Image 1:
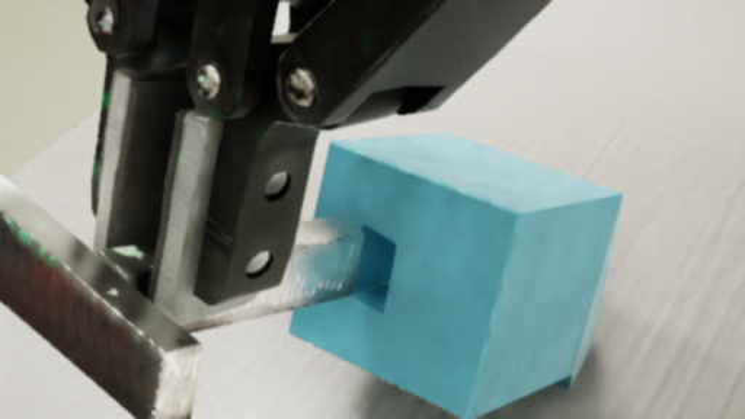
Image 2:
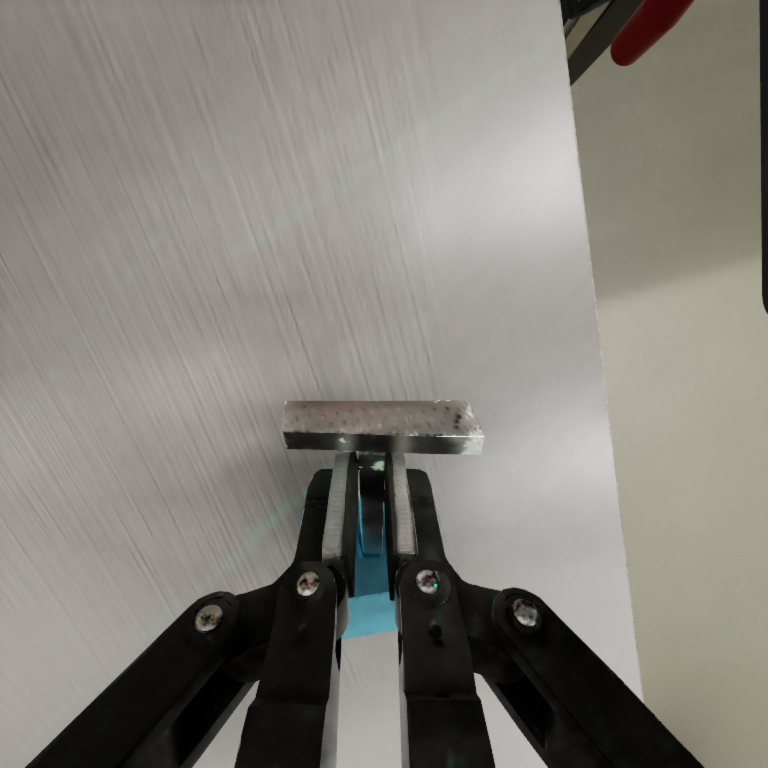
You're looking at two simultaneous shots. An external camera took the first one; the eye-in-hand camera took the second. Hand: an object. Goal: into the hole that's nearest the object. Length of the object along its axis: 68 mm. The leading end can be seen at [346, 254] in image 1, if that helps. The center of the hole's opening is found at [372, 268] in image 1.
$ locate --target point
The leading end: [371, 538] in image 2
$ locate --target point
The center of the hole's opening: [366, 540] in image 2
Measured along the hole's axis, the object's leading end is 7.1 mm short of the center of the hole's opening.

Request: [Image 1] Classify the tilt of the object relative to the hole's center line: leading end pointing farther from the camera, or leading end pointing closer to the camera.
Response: Closer
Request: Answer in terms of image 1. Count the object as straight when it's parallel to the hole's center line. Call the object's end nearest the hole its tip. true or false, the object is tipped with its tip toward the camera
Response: true
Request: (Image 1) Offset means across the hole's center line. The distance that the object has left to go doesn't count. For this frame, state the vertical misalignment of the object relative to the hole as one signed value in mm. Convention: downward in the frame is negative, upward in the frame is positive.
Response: +3.8 mm
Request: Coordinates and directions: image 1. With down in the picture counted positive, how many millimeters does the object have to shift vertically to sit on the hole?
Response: 3.8 mm
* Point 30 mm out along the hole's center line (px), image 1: [278, 289]
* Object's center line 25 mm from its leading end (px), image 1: [254, 271]
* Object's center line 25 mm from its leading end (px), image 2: [370, 502]
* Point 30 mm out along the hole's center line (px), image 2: [357, 502]
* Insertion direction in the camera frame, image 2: [0.08, 0.75, 0.66]
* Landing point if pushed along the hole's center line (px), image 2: [372, 546]
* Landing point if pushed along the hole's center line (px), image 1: [366, 250]
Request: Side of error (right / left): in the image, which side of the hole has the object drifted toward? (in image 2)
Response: Right
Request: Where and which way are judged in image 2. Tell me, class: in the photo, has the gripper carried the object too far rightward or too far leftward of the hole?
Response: It has carried it too far rightward.
